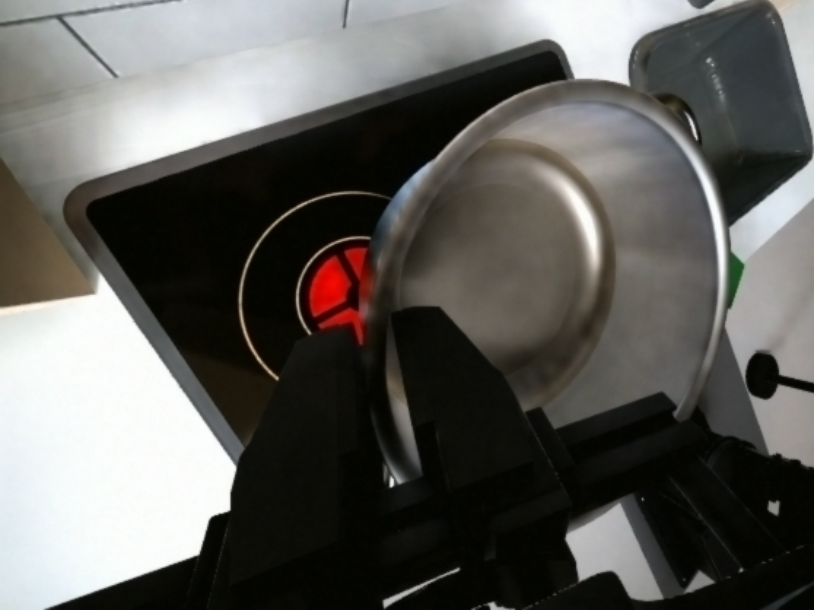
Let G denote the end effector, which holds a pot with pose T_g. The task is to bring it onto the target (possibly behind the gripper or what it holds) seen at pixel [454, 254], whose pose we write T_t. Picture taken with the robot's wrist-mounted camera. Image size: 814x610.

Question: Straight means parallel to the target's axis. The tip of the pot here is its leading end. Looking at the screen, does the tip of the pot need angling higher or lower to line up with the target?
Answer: Lower
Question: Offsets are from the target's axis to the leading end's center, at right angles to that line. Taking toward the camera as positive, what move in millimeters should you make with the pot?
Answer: -6.5 mm
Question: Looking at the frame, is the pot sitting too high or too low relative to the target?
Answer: Too low
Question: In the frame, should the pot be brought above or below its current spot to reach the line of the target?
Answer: Above
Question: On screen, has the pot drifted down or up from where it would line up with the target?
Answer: Down
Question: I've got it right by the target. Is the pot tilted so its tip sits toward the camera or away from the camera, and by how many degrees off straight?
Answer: Tip toward the camera, 2°
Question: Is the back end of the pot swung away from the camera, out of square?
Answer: Yes
